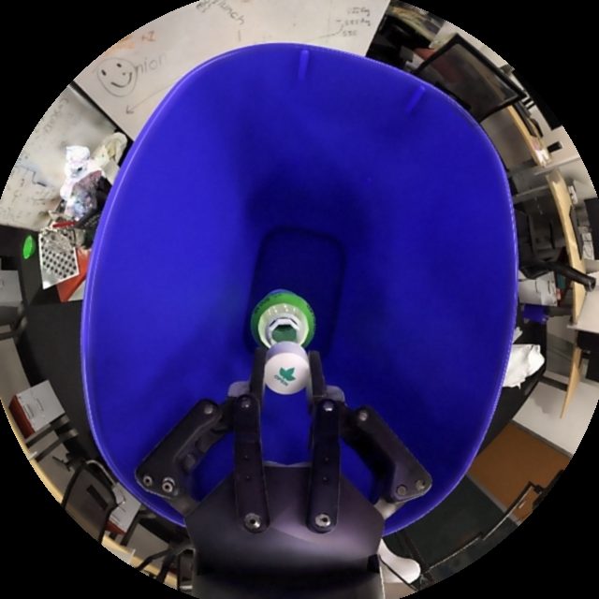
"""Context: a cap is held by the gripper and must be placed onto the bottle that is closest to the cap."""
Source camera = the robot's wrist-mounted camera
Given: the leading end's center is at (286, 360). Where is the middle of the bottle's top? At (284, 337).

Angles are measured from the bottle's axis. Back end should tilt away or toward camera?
toward
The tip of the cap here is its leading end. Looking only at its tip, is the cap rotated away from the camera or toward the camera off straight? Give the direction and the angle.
Toward the camera, 5°
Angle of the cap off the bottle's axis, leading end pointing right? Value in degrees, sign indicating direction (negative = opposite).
2
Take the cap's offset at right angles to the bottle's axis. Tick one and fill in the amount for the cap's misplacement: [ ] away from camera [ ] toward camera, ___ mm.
Away from camera, 13.5 mm
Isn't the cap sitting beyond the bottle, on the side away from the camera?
Yes
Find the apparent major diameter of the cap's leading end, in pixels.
43 px
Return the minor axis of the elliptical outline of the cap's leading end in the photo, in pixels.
38 px
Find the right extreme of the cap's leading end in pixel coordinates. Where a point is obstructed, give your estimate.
(307, 358)
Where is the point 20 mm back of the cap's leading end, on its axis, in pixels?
(286, 374)
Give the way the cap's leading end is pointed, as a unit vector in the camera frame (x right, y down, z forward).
[-0.07, -0.15, 0.99]
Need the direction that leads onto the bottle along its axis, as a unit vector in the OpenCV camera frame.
[-0.09, -0.06, 0.99]
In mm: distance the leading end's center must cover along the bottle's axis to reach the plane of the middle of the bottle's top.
Unclear when looking along the axis: about 4 to 21 mm. A side view would settle it.
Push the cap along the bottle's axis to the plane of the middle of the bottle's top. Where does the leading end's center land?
(285, 354)
